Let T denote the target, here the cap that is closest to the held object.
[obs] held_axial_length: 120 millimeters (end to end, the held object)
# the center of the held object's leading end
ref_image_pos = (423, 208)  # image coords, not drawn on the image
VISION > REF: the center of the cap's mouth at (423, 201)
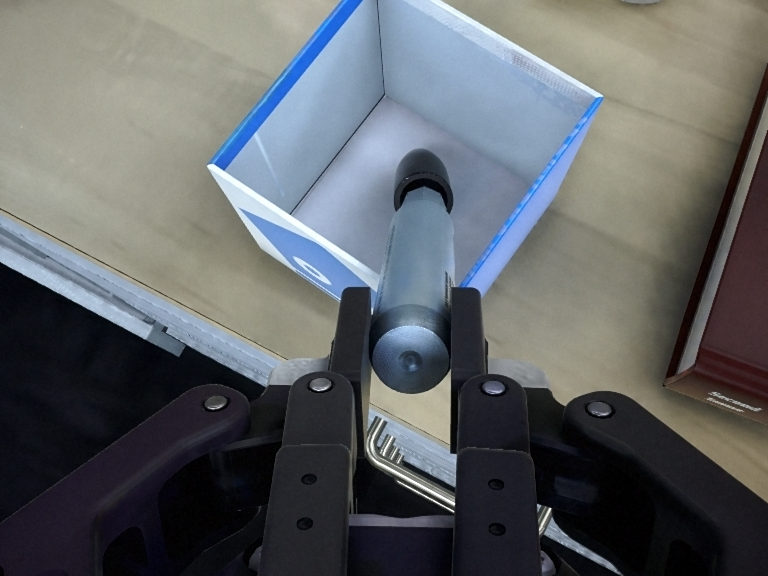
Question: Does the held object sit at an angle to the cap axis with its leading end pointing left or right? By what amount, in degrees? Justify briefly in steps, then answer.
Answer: Leading end at (423, 208)
50 mm back along its center line: (418, 257)
If it were straight, that would be at (428, 261)
The difference has a component of 9.4 px left
At about 3.31 px/mm, that's 9.4 / 3.31 = 2.8 mm
Its back end leans asin(2.8 / 50) = 3° that way, so its leading end points right
Answer: 3° right

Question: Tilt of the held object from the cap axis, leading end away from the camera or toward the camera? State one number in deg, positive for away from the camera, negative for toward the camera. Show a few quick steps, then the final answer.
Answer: Leading end at (423, 208)
50 mm back along its center line: (418, 257)
If it were straight, that would be at (428, 261)
The difference has a component of 4.9 px toward the camera
At about 3.06 px/mm, that's 4.9 / 3.06 = 1.6 mm
Its back end leans asin(1.6 / 50) = 2° that way, so its leading end points away from the camera
Answer: 2
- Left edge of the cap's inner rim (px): (399, 203)
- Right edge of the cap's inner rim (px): (447, 198)
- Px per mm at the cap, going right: 2.7
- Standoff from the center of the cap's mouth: 8.5 mm
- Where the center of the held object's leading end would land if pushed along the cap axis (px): (422, 201)
